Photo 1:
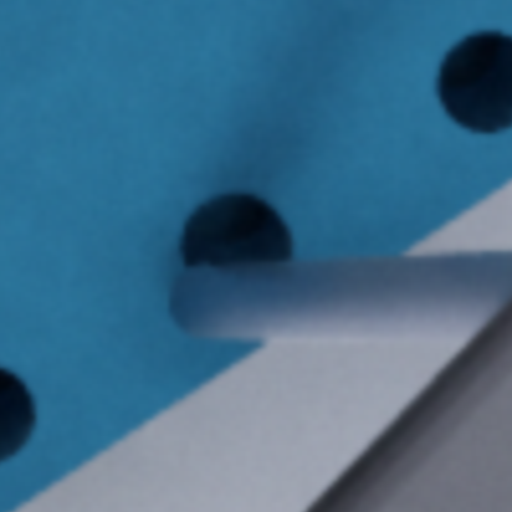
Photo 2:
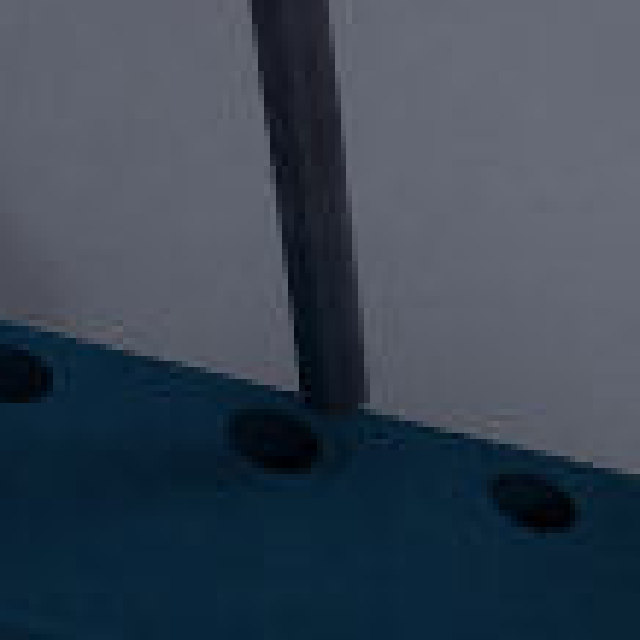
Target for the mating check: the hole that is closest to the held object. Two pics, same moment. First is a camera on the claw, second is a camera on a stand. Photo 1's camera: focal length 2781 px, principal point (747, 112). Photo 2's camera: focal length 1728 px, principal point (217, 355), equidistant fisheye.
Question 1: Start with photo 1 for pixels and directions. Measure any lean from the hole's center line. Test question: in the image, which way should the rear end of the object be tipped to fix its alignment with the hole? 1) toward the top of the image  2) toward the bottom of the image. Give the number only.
2
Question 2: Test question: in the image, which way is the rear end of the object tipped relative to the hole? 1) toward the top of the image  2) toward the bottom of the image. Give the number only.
1
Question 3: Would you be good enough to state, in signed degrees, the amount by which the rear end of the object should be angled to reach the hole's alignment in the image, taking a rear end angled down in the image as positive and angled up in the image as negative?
+15°
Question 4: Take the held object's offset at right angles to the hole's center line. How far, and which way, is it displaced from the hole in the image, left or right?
3 mm left
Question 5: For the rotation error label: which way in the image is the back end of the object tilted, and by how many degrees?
Right, 15°
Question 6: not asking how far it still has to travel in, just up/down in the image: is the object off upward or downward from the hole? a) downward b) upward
a
